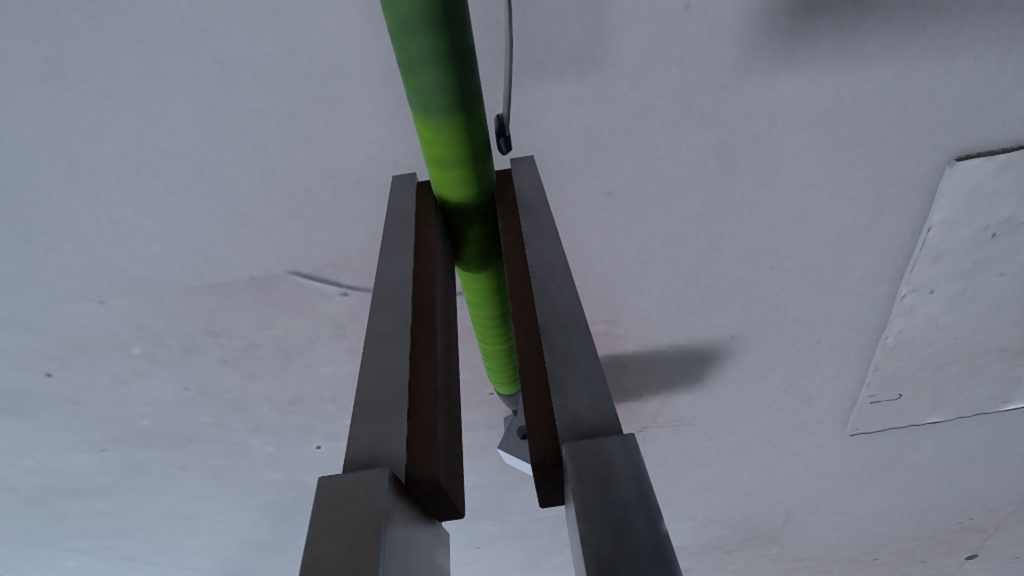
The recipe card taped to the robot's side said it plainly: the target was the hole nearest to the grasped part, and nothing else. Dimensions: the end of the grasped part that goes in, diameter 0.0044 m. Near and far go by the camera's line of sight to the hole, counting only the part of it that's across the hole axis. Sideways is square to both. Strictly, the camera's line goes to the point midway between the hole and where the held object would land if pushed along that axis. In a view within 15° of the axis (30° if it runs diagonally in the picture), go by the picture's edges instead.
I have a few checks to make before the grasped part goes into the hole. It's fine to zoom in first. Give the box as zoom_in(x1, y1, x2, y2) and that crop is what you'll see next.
zoom_in(440, 350, 550, 460)
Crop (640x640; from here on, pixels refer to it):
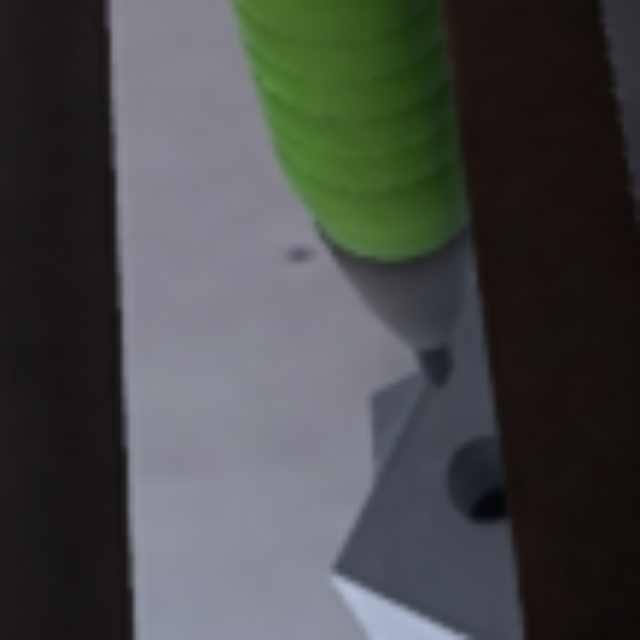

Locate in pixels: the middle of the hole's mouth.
[487, 479]

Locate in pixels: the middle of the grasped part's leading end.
[440, 387]

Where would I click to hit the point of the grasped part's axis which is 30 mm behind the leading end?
[380, 97]

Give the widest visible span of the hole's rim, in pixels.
87 px

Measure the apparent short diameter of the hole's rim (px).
84 px

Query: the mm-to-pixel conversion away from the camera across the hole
16.9

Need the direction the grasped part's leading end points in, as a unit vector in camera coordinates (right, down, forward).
[0.09, 0.62, 0.78]

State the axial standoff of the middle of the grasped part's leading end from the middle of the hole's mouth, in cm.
2.54 cm

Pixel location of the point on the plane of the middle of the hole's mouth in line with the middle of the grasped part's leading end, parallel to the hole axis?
[499, 520]

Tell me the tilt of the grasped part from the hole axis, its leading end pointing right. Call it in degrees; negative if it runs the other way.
-5

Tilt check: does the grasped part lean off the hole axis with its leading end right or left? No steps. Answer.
left

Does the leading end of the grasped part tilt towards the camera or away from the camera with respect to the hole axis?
towards

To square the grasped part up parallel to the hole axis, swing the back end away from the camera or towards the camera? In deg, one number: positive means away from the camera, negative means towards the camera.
-4

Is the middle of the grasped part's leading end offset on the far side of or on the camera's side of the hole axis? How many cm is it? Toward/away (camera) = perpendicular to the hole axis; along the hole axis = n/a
camera's side, 0.25 cm

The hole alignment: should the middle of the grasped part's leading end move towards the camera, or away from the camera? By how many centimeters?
away, 0.25 cm

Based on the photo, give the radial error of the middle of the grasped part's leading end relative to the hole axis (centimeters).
0.25 cm

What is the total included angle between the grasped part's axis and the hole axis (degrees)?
7°
